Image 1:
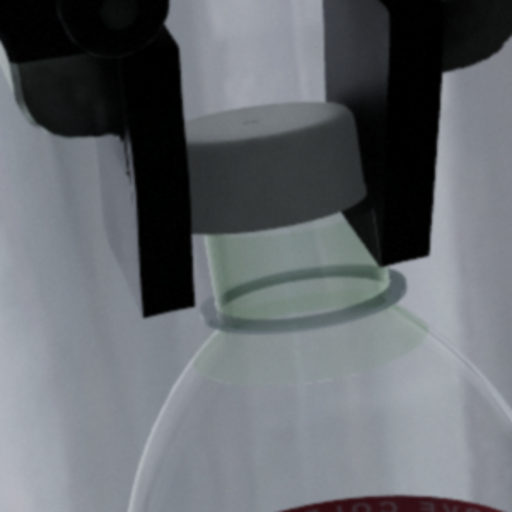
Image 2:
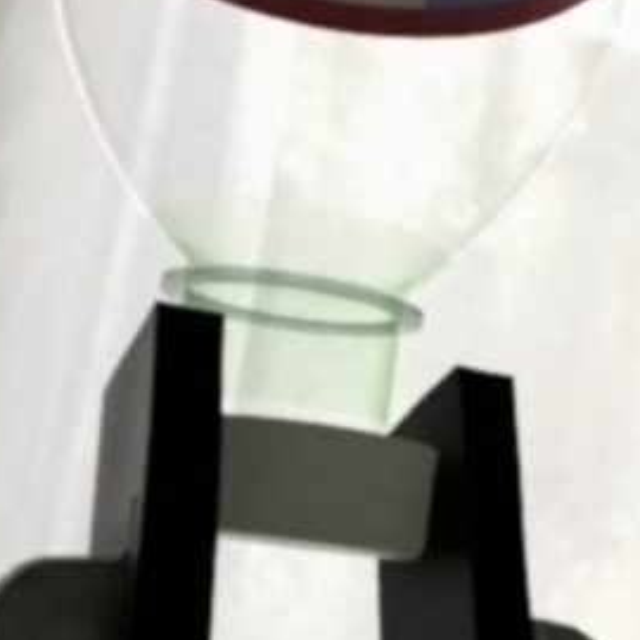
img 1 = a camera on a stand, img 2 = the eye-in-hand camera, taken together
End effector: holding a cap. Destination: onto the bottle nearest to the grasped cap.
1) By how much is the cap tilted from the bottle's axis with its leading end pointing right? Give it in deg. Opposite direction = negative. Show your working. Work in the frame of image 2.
Leading end at (306, 437)
10 mm back along its center line: (293, 532)
If it were straight, that would be at (292, 532)
The difference has a component of 1.2 px right
At about 9.65 px/mm, that's 1.2 / 9.65 = 0.1 mm
Its rear end leans asin(0.1 / 10) = 1° that way, so its leading end points left
So: -1
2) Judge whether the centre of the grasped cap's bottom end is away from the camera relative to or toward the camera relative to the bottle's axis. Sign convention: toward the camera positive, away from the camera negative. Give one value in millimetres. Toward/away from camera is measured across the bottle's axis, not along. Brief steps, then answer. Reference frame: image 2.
Image 2: leading end at (306, 437), bottle at (291, 311)
Image 1: leading end at (263, 205), bottle at (302, 291)
Let g be the gap along the axis, d the offset away from image 2's camera, and s the offset to the right in image 2
s ≈ 3.6 mm
In image 2 it looks 12.8 mm out along the axis: 0.98 g + 0.18 d = 12.8
In image 1 it looks -3.4 mm across the axis (right is positive): -0.56 d - 0.83 s = -3.4
Solving: g = 12.9 mm, d = 0.7 mm
So: -0.7
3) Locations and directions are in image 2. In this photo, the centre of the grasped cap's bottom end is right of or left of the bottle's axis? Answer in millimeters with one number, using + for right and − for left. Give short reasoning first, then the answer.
Leading end at (306, 437), bottle at (291, 311)
Gap along the axis ≈ 12.9 mm
Pushed straight on, it lands at (324, 318)
Its miss has a component of 34.0 px right
Scale that way ≈ 9.39 px/mm
Offset = 34.0 / 9.39 = 3.6 mm
So: 3.6
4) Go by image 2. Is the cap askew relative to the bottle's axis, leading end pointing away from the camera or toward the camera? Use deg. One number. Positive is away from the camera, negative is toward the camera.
1
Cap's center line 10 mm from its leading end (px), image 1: (252, 130)
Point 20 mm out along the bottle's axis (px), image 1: (281, 146)
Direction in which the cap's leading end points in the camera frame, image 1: [0.14, 0.94, 0.32]
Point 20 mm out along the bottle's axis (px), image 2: (262, 499)
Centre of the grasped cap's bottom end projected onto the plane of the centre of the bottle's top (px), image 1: (277, 297)
